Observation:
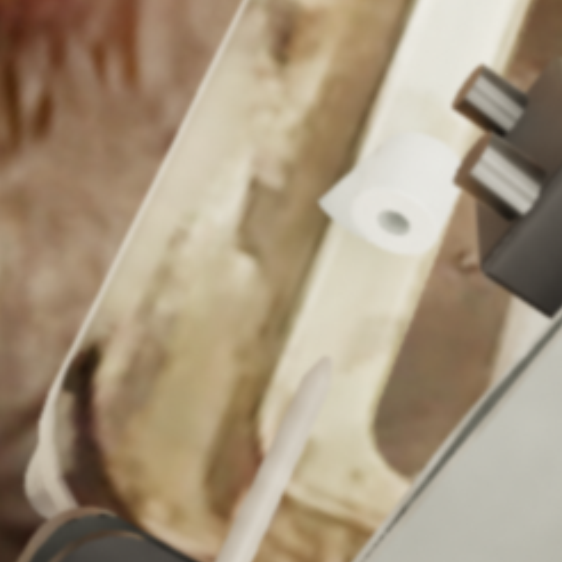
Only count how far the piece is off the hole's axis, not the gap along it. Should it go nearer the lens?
No
